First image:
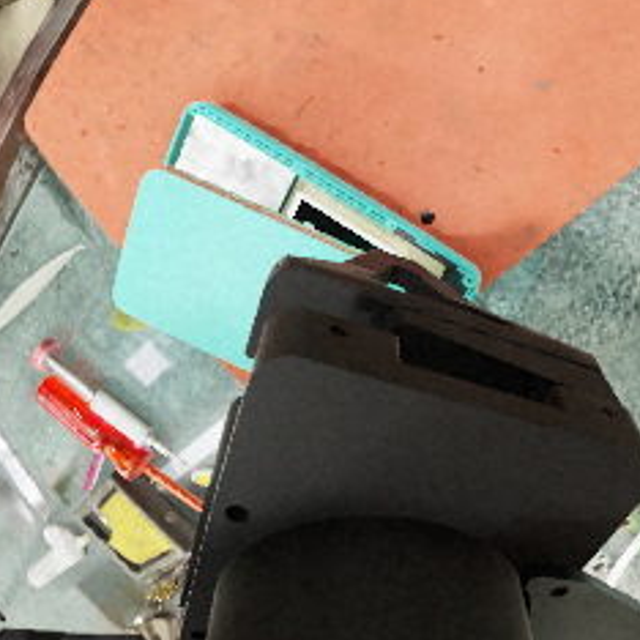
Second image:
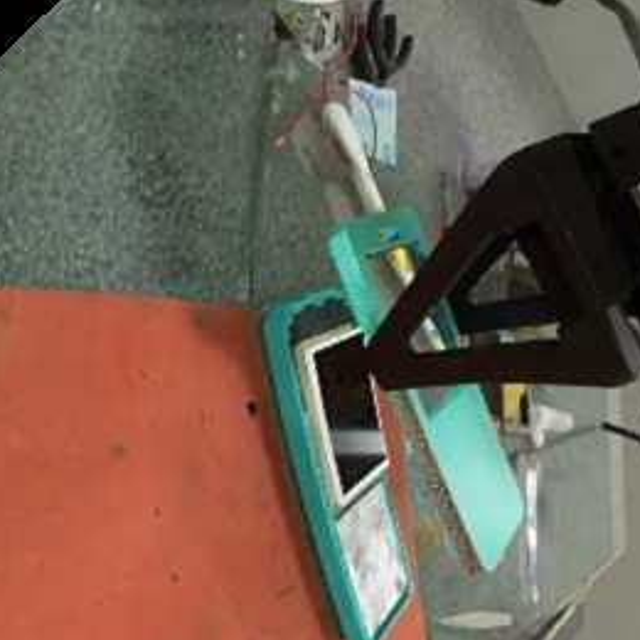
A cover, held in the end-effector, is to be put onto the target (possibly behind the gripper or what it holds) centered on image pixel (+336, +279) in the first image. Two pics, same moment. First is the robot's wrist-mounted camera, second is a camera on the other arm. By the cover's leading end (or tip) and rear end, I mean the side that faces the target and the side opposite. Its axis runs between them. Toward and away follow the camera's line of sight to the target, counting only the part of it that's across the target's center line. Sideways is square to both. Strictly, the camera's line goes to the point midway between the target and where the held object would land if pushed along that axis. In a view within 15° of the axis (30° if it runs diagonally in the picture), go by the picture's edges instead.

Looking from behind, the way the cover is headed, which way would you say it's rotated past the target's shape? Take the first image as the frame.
Counterclockwise.
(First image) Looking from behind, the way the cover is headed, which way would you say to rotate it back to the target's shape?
Clockwise.
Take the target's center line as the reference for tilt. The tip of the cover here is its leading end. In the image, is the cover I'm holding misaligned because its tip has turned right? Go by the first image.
No
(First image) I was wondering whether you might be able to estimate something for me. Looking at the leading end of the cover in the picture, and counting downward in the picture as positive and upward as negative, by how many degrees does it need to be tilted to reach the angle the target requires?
+3°
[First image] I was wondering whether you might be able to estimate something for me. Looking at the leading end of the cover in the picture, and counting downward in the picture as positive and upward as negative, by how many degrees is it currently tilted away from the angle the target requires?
-3°
